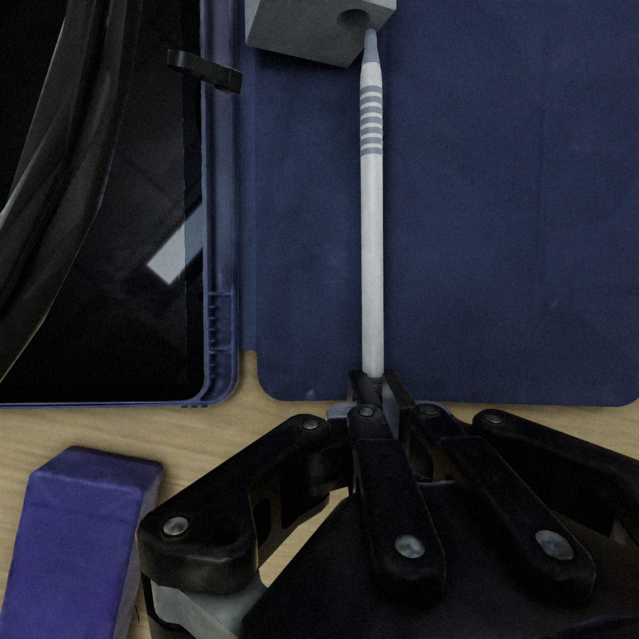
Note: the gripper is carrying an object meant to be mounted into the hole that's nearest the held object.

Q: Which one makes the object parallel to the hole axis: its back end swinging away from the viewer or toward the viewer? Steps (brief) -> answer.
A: If it were straight, the object would be seen about 58° from end-on
It's seen about 56° from end-on
Its back end leans 58 - 56 = 2° toward the viewer, so its leading end points away from the viewer
Final answer: Away

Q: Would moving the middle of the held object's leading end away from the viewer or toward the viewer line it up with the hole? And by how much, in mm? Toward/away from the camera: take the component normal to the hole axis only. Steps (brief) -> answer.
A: Leading end at (370, 30), hole at (353, 21)
Gap along the axis ≈ 2.0 mm
Pushed straight in, it lands at (370, 25)
Its miss has a component of 5.1 px away from the viewer
Scale that way ≈ 1.69 px/mm
Offset = 5.1 / 1.69 = 3.0 mm
Final answer: 3.0 mm toward

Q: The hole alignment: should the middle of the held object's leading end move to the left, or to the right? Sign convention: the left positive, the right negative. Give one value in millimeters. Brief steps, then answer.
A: Leading end at (370, 30), hole at (353, 21)
Gap along the axis ≈ 2.0 mm
Pushed straight in, it lands at (370, 25)
Its miss has a component of 17.3 px to the right
Scale that way ≈ 2.52 px/mm
Offset = 17.3 / 2.52 = 6.9 mm
Final answer: 6.9

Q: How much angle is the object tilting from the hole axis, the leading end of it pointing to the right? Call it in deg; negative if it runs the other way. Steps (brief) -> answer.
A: Leading end at (370, 30)
50 mm back along its center line: (371, 156)
If it were straight, that would be at (370, 157)
The difference has a component of 1.3 px to the right
At about 2.45 px/mm, that's 1.3 / 2.45 = 0.5 mm
Its back end leans asin(0.5 / 50) = 1° that way, so its leading end points to the left
Final answer: -1
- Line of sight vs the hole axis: 57°
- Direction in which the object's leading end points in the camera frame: [-0.02, -1.00, -0.04]
